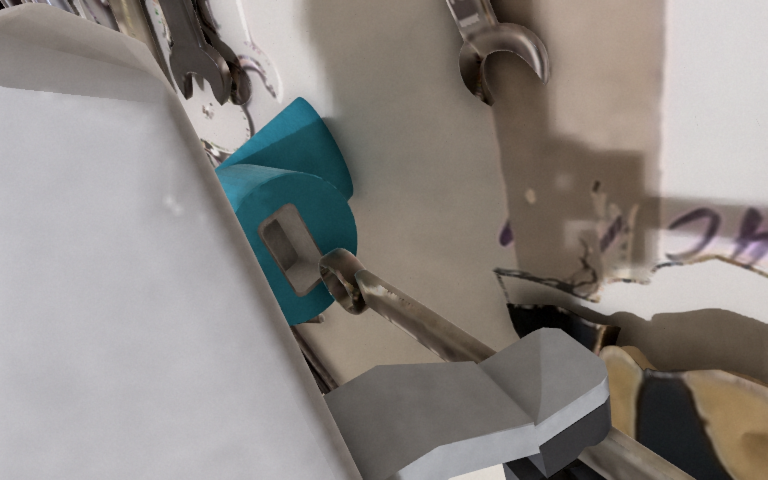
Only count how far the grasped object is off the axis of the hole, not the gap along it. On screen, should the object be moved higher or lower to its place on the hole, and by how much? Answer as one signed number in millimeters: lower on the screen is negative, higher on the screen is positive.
+2 mm
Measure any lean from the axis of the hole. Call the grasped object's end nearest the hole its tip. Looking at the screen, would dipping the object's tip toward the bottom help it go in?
Yes
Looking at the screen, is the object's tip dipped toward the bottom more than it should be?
No
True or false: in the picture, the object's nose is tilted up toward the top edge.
True
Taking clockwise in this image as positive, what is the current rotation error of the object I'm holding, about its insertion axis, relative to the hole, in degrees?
+4.2°
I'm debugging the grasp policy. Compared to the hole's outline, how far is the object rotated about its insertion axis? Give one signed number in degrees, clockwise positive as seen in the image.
4.2°
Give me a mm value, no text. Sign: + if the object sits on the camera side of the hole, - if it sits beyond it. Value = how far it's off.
-14
